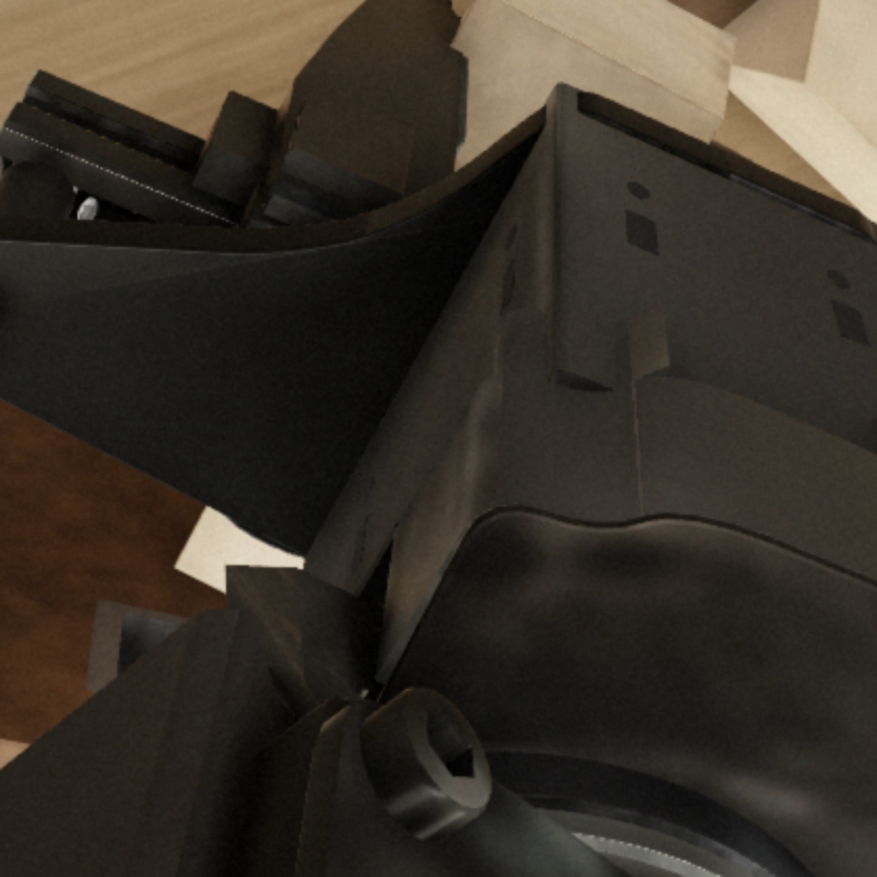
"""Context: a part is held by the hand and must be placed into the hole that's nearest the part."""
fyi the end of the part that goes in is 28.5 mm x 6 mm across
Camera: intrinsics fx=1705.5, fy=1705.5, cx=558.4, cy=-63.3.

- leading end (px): (279, 612)
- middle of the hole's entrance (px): (246, 675)
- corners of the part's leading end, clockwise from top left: (182, 550), (385, 652), (378, 674), (171, 571)
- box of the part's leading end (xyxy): [171, 550, 385, 674]
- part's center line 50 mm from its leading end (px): (451, 307)
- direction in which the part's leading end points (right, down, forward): [-0.45, 0.83, 0.33]
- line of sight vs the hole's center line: 42°
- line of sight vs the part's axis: 48°
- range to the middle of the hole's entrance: 24.4 cm
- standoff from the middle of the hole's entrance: 15.1 mm
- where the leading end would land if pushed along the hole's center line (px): (234, 689)

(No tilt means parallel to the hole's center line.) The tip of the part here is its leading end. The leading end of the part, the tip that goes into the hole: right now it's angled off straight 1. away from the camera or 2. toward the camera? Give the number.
2

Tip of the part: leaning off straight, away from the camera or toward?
Toward

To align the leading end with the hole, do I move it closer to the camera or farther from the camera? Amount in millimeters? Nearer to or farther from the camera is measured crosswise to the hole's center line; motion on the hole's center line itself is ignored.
farther, 2.9 mm

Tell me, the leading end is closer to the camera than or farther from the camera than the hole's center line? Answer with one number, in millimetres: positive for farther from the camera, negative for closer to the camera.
-2.9

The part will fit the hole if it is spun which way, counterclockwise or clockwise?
counterclockwise

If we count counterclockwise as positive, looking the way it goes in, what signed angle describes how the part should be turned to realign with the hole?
18°

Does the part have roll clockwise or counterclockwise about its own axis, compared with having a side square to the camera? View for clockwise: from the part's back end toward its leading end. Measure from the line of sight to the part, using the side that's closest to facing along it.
counterclockwise

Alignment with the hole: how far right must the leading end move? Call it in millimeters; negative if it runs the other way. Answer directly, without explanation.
+0.3
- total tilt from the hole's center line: 3°
